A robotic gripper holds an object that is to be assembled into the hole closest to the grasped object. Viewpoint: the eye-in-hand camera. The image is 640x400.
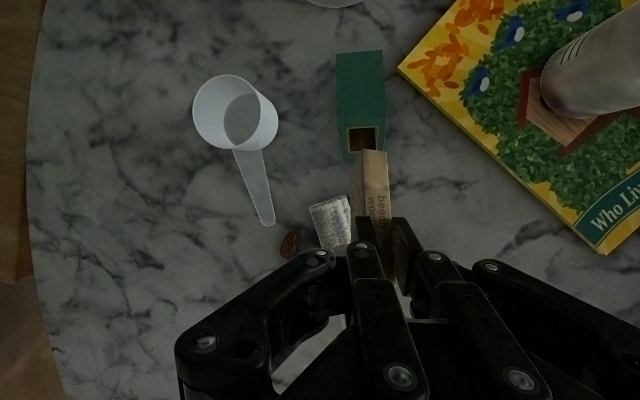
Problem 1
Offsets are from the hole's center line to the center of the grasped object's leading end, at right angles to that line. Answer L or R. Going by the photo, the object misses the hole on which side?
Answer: R
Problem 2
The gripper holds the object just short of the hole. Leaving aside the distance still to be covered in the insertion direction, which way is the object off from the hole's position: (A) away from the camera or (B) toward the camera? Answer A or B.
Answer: B
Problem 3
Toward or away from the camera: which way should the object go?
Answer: Away from the camera
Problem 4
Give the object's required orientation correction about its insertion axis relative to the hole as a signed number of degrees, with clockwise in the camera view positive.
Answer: -19°
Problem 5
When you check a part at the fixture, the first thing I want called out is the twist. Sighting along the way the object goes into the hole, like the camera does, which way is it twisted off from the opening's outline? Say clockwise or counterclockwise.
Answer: clockwise
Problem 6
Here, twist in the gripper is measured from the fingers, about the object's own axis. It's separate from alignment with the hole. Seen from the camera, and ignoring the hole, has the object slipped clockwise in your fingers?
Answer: Yes
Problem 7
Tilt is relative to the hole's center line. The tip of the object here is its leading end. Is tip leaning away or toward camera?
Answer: away
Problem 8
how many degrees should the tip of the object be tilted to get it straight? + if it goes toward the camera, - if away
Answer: +5°
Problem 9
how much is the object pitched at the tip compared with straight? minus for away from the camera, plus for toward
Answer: -5°
